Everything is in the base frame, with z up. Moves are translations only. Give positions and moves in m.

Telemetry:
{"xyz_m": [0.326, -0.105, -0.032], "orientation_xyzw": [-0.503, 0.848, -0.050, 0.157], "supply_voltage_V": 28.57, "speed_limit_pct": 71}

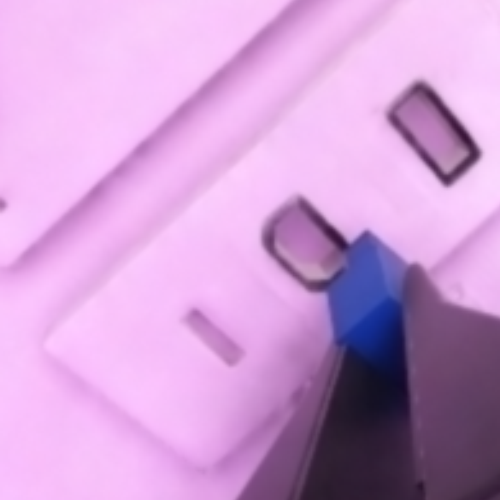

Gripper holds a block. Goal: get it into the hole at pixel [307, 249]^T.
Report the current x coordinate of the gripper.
0.326 m
